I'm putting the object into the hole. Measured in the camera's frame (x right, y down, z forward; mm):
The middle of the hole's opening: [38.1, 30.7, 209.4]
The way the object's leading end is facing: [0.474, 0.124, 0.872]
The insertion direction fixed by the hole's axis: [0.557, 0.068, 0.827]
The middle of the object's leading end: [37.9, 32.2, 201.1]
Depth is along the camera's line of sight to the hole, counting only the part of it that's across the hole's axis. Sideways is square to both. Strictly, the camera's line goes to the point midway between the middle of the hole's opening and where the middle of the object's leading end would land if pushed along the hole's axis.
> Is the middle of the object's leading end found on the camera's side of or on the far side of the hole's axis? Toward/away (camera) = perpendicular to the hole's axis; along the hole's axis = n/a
camera's side

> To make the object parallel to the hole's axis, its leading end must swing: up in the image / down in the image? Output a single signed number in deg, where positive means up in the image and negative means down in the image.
2

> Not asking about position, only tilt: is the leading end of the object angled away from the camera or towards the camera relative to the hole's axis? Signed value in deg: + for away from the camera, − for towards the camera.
6

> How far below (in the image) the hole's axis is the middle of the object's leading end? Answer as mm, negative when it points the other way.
2.9
